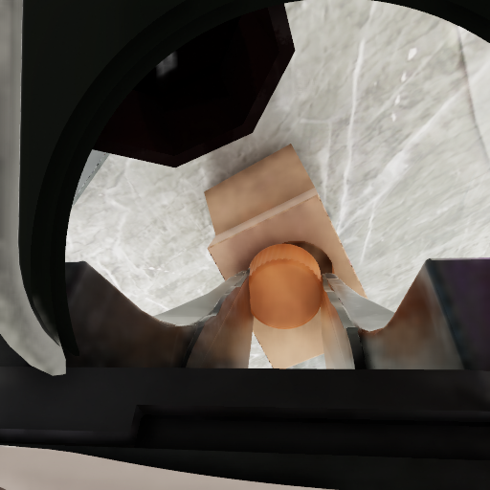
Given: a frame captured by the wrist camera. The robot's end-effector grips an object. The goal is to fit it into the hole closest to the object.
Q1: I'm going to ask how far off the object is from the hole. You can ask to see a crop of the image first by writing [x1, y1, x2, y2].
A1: [180, 180, 380, 380]
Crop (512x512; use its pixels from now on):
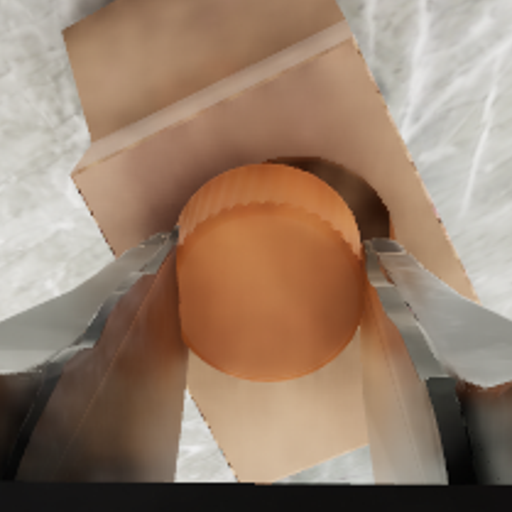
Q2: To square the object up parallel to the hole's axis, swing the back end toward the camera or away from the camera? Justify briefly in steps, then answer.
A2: Leading end at (266, 251)
10 mm back along its center line: (265, 280)
If it were straight, that would be at (264, 275)
The difference has a component of 5.0 px away from the camera
At about 6.62 px/mm, that's 5.0 / 6.62 = 0.8 mm
Its back end leans asin(0.8 / 10) = 5° that way, so its leading end points toward the camera
Answer: toward
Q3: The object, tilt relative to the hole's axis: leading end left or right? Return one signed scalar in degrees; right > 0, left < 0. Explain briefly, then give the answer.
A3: Leading end at (266, 251)
10 mm back along its center line: (265, 280)
If it were straight, that would be at (264, 275)
The difference has a component of 0.7 px right
At about 7.08 px/mm, that's 0.7 / 7.08 = 0.1 mm
Its back end leans asin(0.1 / 10) = 1° that way, so its leading end points left
Answer: -1
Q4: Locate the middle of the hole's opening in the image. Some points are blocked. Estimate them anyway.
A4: (298, 249)
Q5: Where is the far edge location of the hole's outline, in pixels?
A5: (296, 338)
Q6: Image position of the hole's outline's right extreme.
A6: (396, 250)
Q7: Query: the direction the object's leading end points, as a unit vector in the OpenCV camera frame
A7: [0.10, -0.33, 0.94]
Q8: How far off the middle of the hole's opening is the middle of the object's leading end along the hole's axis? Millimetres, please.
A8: 1.6 mm
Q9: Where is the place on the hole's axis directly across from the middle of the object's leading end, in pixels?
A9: (298, 252)
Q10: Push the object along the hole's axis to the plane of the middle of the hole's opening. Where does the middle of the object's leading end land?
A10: (266, 248)
